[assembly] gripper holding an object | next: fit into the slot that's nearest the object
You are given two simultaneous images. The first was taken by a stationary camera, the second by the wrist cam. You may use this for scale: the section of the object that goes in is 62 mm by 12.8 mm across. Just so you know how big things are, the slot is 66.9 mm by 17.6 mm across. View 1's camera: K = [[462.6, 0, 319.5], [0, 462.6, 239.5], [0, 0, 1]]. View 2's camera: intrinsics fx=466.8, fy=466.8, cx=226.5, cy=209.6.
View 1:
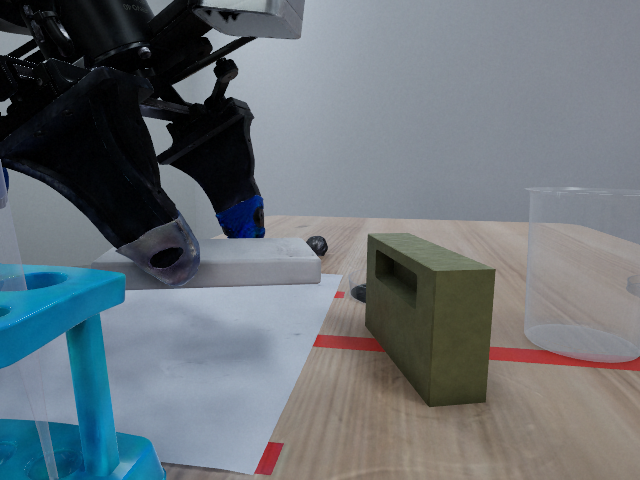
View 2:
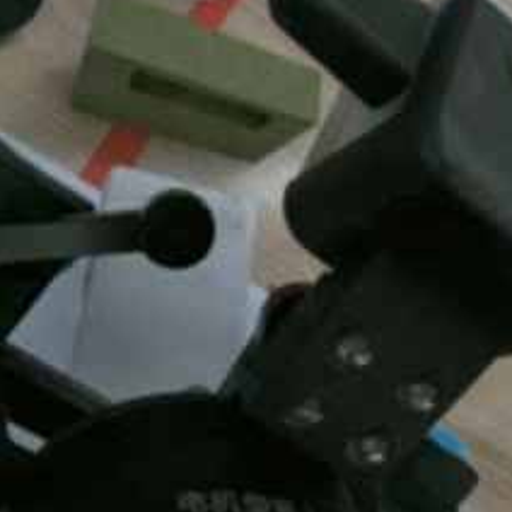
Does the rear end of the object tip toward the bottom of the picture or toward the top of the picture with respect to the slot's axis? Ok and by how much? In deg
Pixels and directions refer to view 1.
0°
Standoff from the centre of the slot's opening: 44.3 mm

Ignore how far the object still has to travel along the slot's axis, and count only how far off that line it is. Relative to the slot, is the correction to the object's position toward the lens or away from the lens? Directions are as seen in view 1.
Toward the lens

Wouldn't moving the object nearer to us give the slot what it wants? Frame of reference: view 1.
Yes
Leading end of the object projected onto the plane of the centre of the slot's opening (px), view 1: [391, 256]
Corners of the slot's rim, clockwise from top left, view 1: [376, 248], [417, 274], [415, 310], [375, 276]
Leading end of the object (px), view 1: [311, 258]

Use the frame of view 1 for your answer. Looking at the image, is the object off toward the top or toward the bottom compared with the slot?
It's off toward the top of the image.
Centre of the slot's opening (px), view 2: [202, 102]
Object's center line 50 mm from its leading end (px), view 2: [166, 310]
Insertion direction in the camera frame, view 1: [0.98, -0.02, 0.17]
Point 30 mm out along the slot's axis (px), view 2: [193, 163]
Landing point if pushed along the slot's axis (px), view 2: [200, 89]
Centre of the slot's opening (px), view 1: [393, 275]
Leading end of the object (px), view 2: [185, 185]
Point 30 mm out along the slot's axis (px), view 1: [339, 277]

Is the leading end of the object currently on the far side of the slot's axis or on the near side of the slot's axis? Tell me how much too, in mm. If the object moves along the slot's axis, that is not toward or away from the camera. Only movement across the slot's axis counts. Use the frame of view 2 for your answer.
Near side, 10.9 mm

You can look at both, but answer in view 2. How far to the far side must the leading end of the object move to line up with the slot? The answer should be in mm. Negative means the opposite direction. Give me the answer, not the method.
10.9
